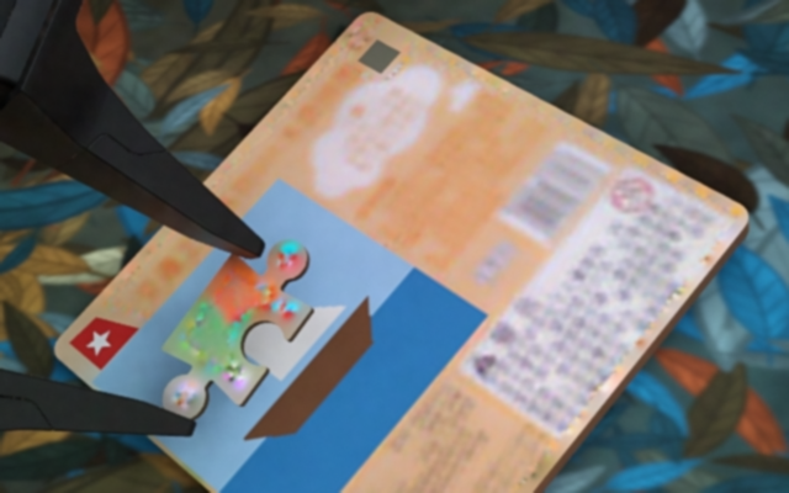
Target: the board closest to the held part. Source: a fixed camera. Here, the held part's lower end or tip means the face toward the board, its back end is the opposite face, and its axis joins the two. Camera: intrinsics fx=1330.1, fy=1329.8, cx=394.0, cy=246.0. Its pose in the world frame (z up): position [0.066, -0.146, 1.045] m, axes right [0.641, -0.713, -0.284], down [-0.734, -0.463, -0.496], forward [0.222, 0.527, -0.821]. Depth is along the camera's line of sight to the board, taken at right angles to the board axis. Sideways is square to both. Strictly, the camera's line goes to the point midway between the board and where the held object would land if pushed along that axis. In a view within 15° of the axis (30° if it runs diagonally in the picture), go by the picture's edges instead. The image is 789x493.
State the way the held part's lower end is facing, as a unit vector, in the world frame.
[0.15, 0.17, -0.97]

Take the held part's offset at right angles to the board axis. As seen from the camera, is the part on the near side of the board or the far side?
near

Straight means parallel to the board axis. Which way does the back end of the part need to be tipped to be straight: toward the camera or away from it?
The back end needs to be tipped away from the camera.

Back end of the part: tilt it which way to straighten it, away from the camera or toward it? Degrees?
Away from the camera, 12°

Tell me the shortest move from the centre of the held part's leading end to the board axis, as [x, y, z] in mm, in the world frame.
[39.2, 2.1, 0.0]

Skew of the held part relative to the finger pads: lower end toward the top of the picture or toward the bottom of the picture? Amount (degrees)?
Can't tell exactly from this view: somewhere between 6° up and 23° down. A closer look or another angle would help.

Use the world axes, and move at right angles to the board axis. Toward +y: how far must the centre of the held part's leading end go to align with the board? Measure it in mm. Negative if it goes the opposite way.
2.1

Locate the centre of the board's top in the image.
[380, 285]

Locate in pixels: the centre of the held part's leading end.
[238, 331]

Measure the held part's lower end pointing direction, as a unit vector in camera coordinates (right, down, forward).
[0.25, 0.30, 0.92]

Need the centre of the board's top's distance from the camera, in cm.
37.2 cm

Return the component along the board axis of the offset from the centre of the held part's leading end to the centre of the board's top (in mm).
39.4 mm

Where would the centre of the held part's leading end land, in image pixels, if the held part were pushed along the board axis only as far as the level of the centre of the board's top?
[293, 395]

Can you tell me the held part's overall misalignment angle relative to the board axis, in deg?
13°

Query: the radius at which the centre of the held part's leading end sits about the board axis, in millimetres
39.2 mm
